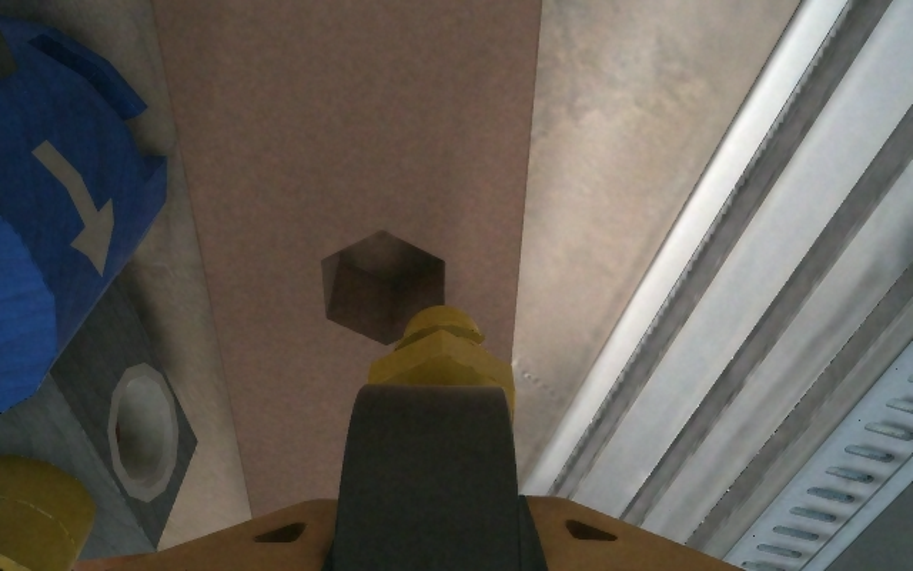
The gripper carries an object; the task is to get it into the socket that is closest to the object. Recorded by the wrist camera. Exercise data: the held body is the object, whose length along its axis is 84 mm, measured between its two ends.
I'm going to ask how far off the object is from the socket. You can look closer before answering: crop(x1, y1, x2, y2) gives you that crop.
crop(140, 91, 620, 571)
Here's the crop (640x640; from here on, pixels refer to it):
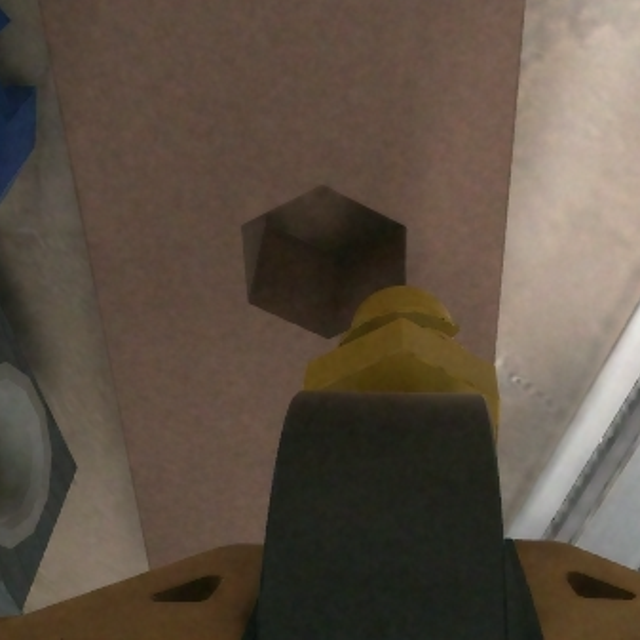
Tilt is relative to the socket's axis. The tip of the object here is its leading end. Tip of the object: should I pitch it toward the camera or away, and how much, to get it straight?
Toward, 6.2°
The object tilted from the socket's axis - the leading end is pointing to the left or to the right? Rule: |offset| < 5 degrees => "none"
none
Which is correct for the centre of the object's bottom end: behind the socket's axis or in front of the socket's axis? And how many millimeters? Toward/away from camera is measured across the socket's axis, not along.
behind, 1.8 mm
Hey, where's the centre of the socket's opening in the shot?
(325,266)
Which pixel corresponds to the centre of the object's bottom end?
(402,323)
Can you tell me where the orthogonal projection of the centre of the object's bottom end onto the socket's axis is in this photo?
(320,310)
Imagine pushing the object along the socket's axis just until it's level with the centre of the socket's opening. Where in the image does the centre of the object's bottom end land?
(402,279)
